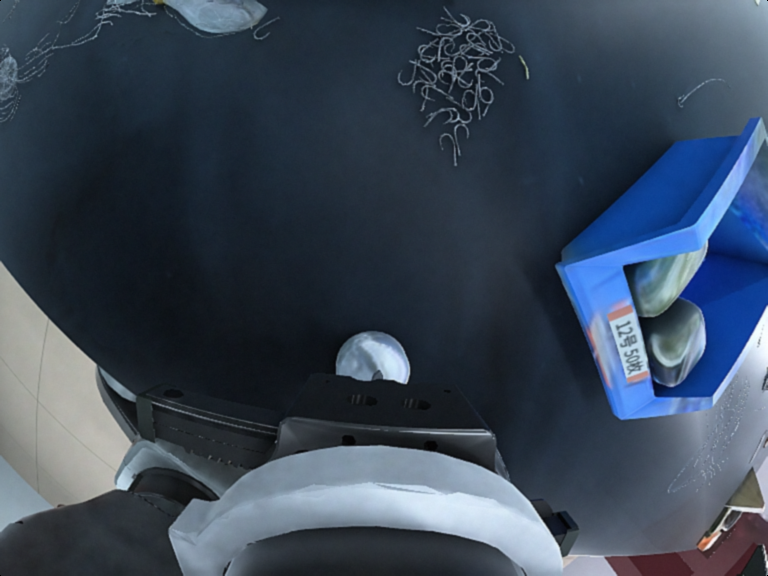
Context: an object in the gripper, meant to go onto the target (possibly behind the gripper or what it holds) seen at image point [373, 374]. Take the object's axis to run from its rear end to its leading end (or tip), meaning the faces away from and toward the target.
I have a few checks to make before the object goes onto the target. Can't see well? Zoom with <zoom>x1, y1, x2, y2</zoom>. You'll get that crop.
<zoom>310, 310, 450, 450</zoom>
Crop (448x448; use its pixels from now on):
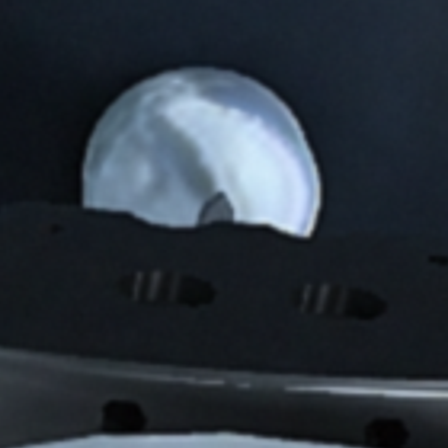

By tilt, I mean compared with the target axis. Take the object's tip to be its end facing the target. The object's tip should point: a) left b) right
a

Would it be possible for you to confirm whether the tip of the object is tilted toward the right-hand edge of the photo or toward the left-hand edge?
It is tilted toward the right-hand edge.

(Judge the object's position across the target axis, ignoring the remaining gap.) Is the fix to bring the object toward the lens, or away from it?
Toward the lens, 2.6 mm.

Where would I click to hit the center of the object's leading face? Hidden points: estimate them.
(207, 245)

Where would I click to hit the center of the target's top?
(203, 206)

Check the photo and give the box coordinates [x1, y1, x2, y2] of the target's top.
[86, 99, 317, 303]

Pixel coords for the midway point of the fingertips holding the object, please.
(204, 262)

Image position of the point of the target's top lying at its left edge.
(88, 226)

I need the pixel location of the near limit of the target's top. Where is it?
(183, 101)

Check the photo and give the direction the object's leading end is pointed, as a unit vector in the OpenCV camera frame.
[0.01, -0.21, 0.98]

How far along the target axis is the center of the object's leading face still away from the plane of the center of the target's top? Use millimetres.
7.6 mm

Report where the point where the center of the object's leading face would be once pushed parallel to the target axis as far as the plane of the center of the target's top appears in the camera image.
(202, 221)
